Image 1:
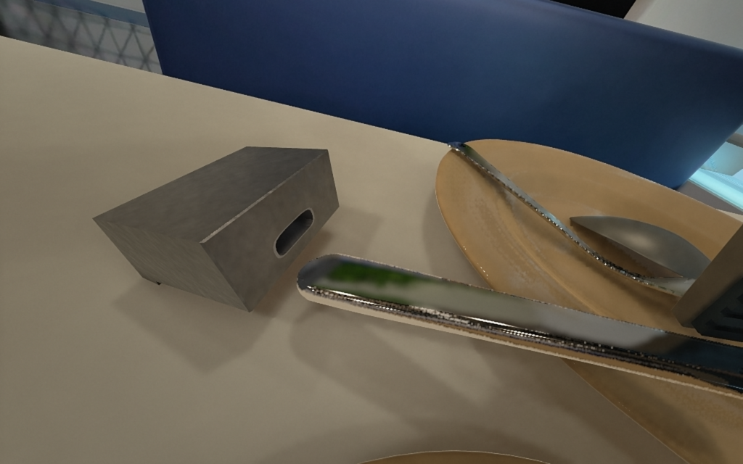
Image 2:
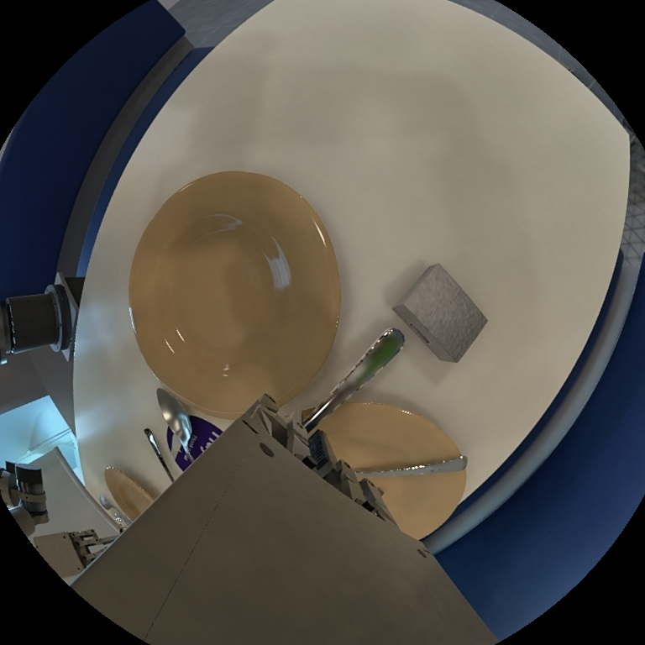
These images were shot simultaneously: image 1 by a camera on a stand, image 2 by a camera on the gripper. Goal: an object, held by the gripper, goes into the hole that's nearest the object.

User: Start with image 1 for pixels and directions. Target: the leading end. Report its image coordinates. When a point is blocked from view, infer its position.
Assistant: [305, 269]

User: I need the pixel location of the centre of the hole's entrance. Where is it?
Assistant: [296, 230]

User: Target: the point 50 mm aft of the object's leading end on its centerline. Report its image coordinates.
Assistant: [477, 310]

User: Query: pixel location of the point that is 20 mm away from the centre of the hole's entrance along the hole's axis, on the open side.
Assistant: [349, 239]

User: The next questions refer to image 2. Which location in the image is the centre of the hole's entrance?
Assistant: [419, 333]

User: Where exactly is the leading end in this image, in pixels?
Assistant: [400, 332]

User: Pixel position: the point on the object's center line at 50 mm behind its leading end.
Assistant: [353, 381]

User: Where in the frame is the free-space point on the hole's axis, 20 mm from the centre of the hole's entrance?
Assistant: [402, 353]

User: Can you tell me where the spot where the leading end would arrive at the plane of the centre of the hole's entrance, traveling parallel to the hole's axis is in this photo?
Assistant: [407, 324]

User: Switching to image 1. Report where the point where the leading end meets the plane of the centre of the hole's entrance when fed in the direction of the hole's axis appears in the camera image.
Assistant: [284, 264]

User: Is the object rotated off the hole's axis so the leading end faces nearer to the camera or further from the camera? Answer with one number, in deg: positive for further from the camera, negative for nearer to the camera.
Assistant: 1

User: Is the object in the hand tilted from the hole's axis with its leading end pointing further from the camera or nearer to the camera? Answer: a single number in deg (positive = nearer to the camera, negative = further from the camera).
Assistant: -1

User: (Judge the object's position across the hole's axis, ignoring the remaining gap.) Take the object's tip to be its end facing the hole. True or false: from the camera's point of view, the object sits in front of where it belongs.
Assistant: True

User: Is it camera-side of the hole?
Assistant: Yes.

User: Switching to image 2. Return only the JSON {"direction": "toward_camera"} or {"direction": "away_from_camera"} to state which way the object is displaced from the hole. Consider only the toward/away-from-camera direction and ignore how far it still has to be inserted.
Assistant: {"direction": "away_from_camera"}
